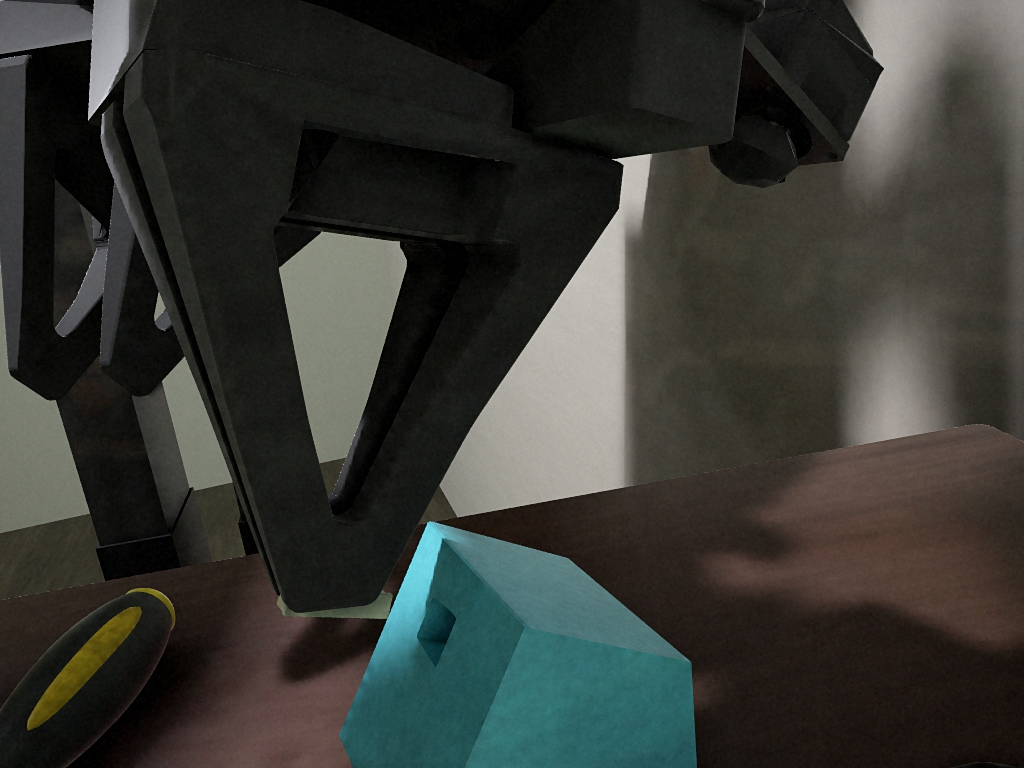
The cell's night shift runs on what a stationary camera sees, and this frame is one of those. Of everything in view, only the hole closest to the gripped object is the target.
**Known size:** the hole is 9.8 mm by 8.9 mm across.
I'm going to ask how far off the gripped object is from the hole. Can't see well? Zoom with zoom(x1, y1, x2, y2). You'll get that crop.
zoom(340, 480, 530, 670)
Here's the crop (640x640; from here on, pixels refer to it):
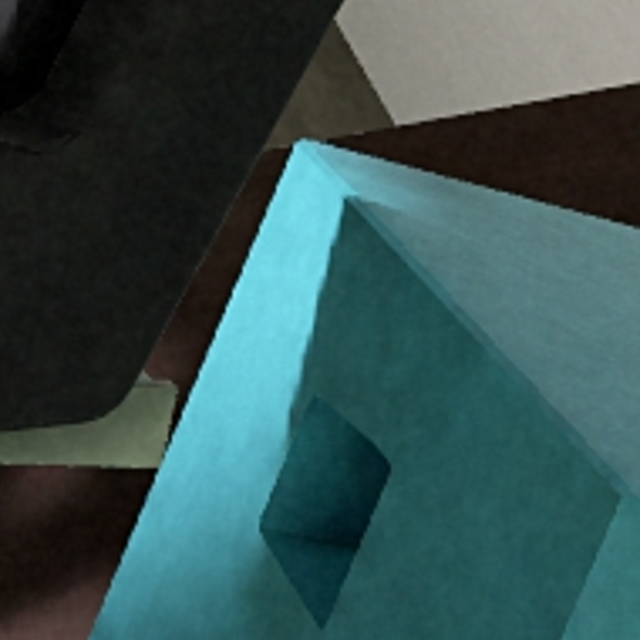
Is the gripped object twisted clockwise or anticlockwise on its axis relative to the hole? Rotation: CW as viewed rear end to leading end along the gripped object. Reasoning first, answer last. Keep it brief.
Across its leading end, its midline runs from (142, 451) to (159, 371)
Matched to the hole, that would run from (140, 449) to (162, 373)
So it's rolled about 8° anticlockwise
=> anticlockwise
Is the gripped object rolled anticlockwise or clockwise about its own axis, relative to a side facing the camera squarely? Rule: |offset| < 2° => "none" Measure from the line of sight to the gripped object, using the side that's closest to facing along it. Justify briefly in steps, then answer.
Across its leading end, its midline runs from (142, 451) to (159, 371)
Square to the camera, that would run from (148, 453) to (154, 368)
So it's rolled about 18° clockwise
=> clockwise
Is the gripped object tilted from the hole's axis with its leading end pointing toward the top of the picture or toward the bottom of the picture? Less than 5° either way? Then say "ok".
up
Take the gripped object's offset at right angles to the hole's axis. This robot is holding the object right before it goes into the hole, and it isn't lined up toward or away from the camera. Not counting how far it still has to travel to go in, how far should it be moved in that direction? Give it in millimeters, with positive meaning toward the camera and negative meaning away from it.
+3.6 mm
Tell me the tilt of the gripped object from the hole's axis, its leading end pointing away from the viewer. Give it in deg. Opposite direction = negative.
1
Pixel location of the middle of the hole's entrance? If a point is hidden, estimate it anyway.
(321, 500)
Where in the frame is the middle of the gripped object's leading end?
(151, 411)
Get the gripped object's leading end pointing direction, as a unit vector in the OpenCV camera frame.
[0.82, 0.18, 0.54]
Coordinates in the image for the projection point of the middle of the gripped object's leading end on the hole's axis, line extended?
(170, 471)
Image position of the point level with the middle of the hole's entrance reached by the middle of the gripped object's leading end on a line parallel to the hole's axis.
(298, 441)
